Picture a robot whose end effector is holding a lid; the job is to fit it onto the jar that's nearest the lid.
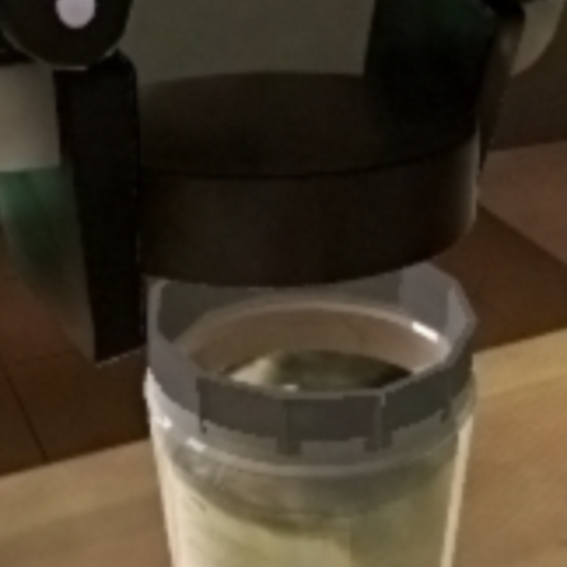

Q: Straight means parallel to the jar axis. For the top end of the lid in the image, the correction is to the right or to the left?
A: right

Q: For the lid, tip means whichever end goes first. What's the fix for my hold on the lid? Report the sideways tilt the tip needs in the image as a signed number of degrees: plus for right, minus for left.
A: -4°

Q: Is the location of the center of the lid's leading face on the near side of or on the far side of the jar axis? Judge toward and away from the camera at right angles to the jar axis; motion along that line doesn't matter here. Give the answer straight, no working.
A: Far side

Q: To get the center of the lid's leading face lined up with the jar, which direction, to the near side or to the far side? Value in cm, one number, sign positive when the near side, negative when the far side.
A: 0.5

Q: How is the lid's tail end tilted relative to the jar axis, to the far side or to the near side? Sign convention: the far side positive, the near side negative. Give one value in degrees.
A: 4
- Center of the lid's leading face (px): (285, 214)
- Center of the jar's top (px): (315, 304)
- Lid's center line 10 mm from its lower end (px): (278, 138)
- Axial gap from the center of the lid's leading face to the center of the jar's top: 1.1 cm
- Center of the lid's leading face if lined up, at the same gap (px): (315, 231)
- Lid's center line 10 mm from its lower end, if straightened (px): (283, 140)
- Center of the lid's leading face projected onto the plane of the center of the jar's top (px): (287, 286)
